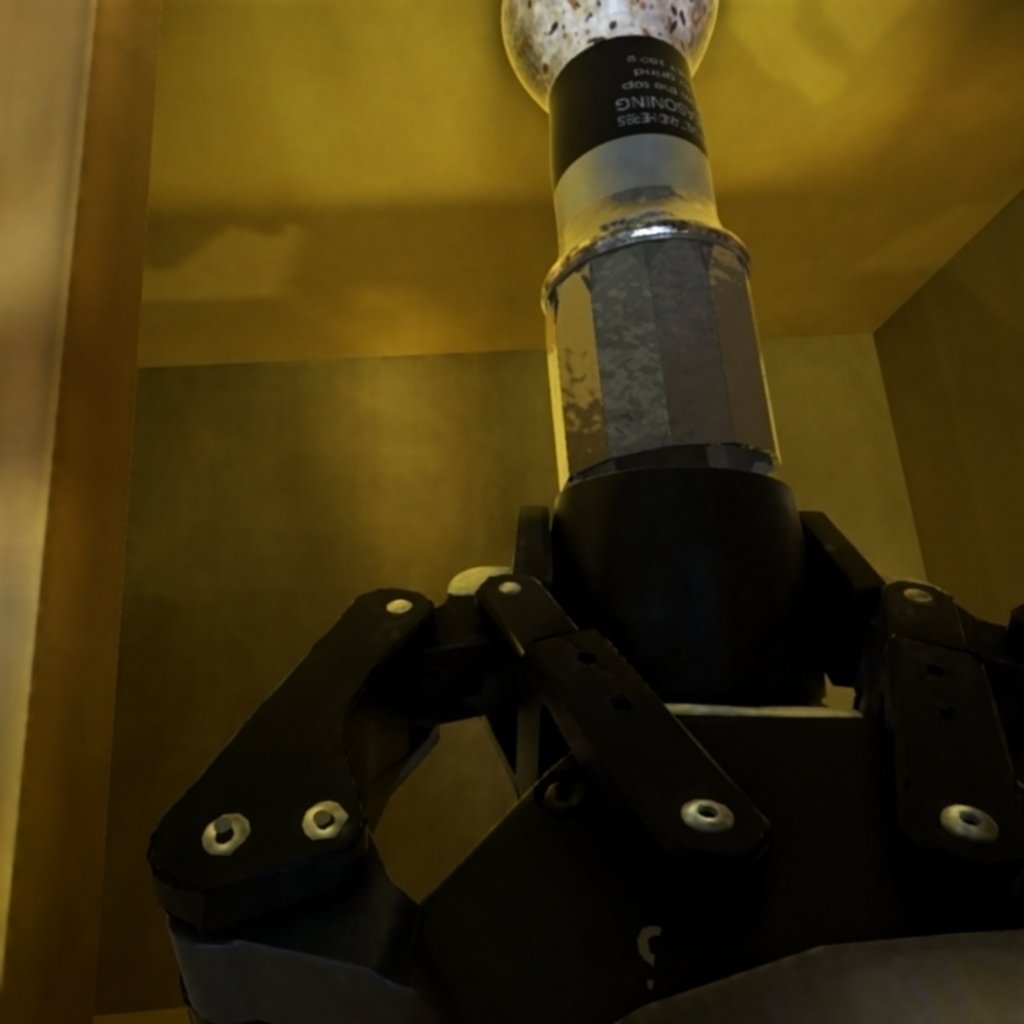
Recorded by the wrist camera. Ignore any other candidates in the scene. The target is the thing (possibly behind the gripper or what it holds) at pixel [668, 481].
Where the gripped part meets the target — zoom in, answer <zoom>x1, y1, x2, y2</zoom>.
<zoom>410, 310, 910, 810</zoom>
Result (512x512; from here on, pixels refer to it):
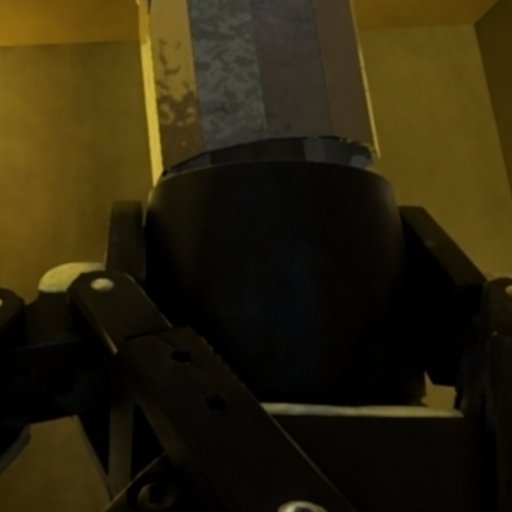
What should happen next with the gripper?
Swing the gripped part's tail end 5.6 deg right, pivoting on its leading end. Move the gripped part 6.2 mm farther from the camera. Then slide it straight on.
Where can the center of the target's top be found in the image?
[264, 175]
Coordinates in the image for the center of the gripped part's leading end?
[266, 193]
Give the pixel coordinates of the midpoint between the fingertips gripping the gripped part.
[256, 238]
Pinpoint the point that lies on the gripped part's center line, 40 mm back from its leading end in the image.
[272, 382]
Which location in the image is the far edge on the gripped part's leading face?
[270, 218]
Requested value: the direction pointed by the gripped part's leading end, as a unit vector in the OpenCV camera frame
[0.02, -0.97, 0.23]
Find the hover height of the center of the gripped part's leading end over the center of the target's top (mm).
5.8 mm
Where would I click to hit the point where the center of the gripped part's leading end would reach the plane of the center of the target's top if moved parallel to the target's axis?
[263, 167]
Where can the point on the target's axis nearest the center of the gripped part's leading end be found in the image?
[267, 200]
